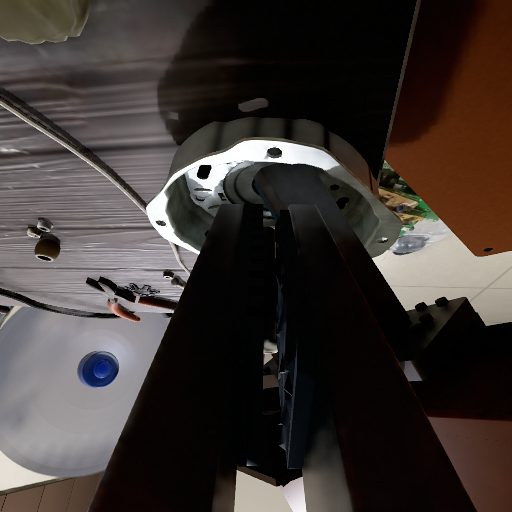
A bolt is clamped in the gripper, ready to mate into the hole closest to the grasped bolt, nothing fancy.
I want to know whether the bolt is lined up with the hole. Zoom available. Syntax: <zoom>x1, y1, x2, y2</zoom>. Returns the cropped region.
<zoom>120, 80, 430, 390</zoom>
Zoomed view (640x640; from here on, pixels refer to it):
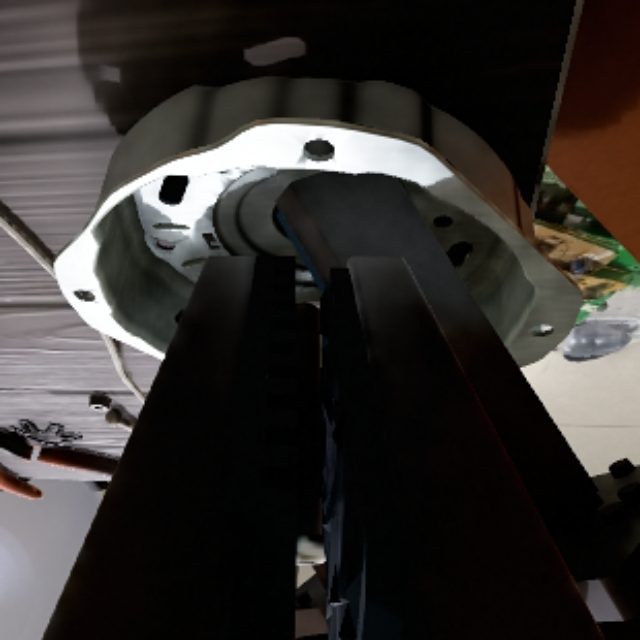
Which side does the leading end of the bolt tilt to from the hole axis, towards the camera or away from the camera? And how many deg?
5° towards
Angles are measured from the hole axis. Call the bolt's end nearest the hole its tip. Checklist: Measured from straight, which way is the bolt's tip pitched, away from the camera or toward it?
The tip is pitched 5° toward the camera.
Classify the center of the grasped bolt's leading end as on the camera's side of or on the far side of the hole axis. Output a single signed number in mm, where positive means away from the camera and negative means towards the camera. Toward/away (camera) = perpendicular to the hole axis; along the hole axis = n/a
-1.9
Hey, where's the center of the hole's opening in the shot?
(319, 150)
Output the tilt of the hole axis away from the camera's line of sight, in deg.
48
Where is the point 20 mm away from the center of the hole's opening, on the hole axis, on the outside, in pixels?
(308, 270)
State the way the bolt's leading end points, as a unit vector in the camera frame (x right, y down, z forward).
[0.01, -0.94, 0.35]
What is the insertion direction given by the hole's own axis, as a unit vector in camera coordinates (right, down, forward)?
[0.09, -0.90, 0.42]
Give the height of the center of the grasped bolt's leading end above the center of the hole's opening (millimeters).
26.5
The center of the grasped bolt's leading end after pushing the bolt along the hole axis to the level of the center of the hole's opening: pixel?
(318, 141)
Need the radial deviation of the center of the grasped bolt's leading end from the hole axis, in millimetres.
1.9
